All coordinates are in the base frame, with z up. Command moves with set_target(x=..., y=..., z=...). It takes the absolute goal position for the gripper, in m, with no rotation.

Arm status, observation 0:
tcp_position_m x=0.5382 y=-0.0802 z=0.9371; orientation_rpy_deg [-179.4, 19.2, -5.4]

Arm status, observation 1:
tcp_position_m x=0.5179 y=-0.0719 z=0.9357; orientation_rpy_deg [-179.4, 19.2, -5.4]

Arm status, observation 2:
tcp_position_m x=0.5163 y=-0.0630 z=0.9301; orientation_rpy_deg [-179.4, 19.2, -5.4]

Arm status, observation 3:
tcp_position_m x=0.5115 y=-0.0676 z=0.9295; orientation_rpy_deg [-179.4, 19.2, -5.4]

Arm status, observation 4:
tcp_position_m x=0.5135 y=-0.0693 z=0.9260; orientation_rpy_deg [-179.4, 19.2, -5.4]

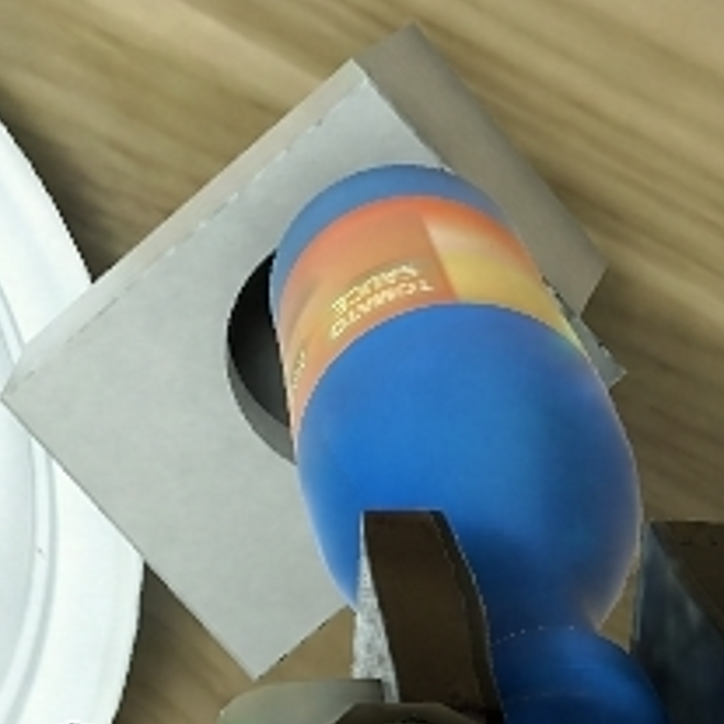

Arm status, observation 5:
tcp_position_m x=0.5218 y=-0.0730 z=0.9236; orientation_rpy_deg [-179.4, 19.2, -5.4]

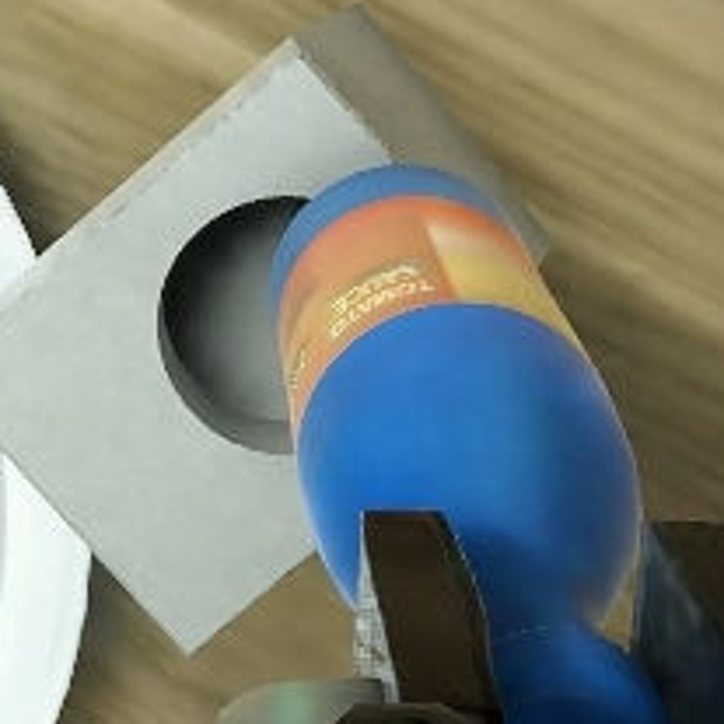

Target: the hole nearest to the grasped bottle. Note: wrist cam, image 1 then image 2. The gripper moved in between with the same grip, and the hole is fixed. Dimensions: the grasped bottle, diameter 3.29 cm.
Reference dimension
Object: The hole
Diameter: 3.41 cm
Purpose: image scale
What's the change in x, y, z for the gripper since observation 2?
x=0.0055 y=-0.0100 z=-0.0065

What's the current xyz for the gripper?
x=0.5218 y=-0.0730 z=0.9236
